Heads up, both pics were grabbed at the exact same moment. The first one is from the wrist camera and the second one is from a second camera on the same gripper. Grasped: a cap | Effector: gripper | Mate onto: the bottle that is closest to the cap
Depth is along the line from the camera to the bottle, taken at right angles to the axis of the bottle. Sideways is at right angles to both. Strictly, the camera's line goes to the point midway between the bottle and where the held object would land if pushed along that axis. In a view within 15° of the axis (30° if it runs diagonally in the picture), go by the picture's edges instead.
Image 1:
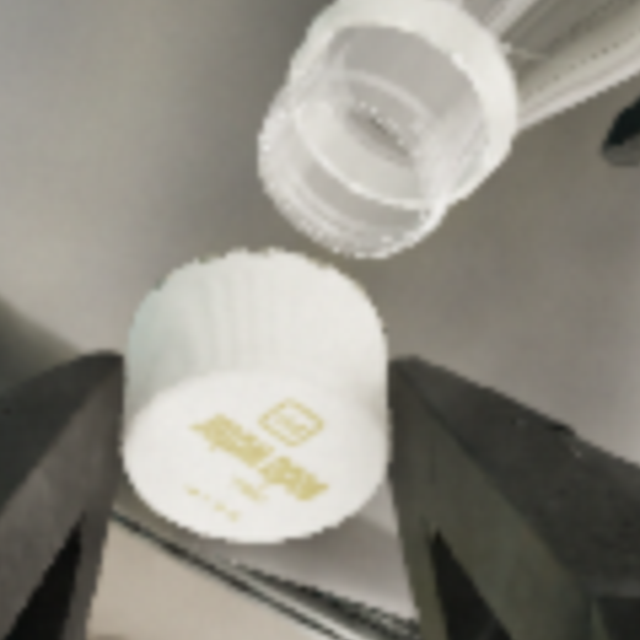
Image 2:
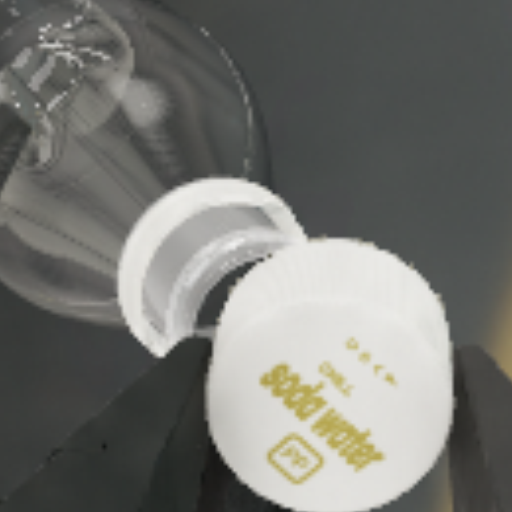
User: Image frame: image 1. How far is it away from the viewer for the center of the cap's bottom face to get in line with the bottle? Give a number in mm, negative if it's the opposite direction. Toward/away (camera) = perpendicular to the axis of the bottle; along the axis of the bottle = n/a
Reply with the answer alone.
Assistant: -7.1
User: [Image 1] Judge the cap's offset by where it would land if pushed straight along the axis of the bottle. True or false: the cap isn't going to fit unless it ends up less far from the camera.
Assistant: True
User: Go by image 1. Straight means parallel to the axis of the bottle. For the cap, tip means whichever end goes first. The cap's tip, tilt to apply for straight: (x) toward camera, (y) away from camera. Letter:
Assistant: x
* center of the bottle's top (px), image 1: (343, 179)
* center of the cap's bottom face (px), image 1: (256, 346)
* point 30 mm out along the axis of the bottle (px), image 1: (235, 325)
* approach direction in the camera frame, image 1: [0.44, -0.62, 0.65]
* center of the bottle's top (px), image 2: (263, 327)
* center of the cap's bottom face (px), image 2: (333, 346)
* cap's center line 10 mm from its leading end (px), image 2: (330, 381)
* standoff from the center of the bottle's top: 24.8 mm
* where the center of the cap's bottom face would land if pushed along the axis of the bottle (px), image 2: (263, 277)
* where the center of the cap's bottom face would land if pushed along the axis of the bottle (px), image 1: (341, 226)
